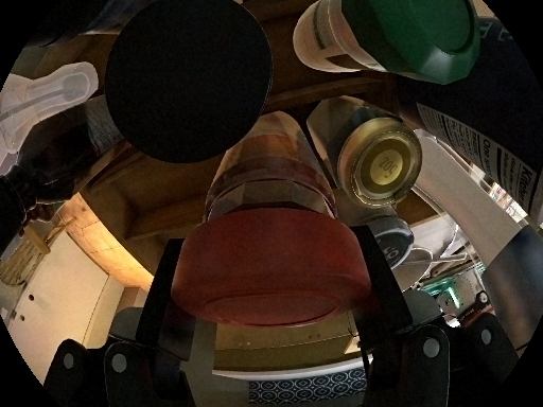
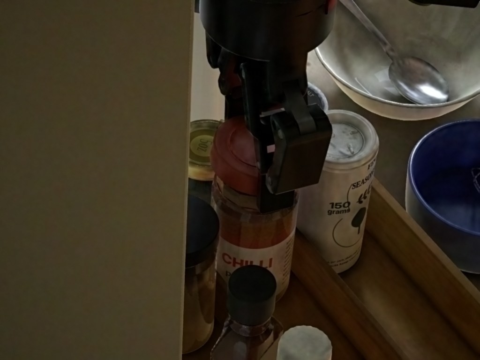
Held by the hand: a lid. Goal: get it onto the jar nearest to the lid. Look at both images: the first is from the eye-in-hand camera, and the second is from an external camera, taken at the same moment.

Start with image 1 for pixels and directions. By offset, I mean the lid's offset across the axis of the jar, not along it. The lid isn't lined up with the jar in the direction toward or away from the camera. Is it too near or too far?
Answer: Too near
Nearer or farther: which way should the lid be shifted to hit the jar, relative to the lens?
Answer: Farther
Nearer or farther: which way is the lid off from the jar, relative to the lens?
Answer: Nearer
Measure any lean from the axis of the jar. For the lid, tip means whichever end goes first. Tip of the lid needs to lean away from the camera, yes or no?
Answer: Yes
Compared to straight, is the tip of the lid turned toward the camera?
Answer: Yes
